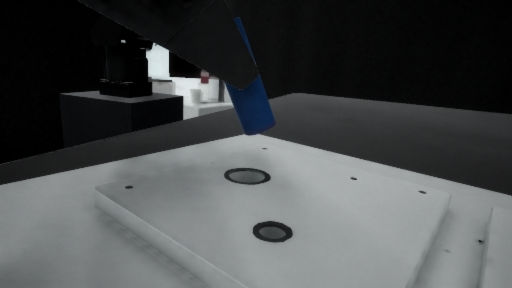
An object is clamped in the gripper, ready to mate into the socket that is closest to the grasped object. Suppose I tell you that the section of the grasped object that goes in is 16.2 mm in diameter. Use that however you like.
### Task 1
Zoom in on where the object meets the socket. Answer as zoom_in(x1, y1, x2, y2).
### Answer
zoom_in(190, 90, 320, 220)
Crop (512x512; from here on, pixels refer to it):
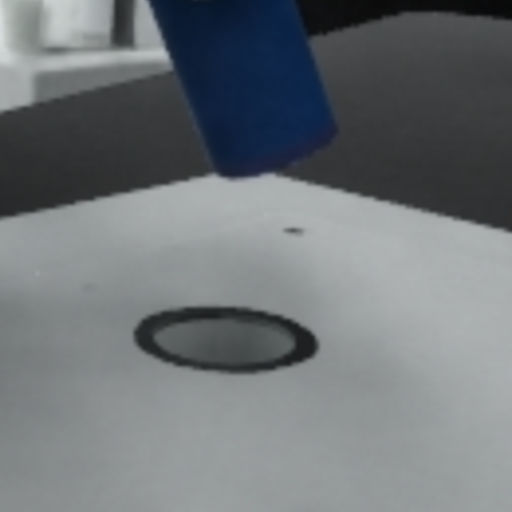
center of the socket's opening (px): (224, 337)
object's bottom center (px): (276, 152)
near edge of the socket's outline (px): (221, 364)
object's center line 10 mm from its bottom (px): (249, 76)
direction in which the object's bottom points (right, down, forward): [0.32, 0.89, 0.32]
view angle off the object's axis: 74 deg
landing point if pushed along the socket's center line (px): (263, 317)
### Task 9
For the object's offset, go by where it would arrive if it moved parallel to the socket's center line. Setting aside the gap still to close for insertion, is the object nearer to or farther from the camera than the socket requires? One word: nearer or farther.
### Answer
farther
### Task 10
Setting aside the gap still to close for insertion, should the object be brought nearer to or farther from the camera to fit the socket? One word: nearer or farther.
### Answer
nearer
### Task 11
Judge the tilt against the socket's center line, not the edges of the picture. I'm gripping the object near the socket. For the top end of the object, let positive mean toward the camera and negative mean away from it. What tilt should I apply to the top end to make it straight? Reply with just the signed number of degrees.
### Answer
-5
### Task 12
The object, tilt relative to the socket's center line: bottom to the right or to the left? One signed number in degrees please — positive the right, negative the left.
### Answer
23
